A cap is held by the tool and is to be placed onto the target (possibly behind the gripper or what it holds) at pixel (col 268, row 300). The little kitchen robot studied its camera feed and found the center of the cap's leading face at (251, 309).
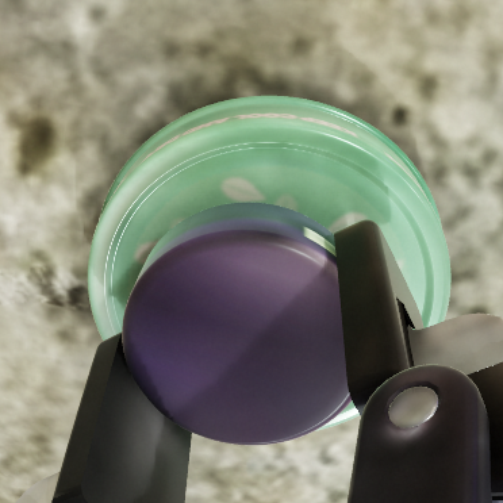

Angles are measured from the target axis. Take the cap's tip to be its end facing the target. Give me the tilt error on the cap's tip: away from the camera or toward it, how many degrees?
Away from the camera, 2°

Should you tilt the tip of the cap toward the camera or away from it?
toward

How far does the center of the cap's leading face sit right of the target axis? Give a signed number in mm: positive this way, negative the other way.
-3.0

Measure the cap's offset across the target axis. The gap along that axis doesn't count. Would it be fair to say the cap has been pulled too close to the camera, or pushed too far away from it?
pulled

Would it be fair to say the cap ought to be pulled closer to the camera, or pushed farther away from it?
pushed
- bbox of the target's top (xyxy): [86, 119, 451, 436]
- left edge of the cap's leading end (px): (138, 303)
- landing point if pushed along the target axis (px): (252, 288)
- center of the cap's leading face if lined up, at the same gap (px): (268, 322)
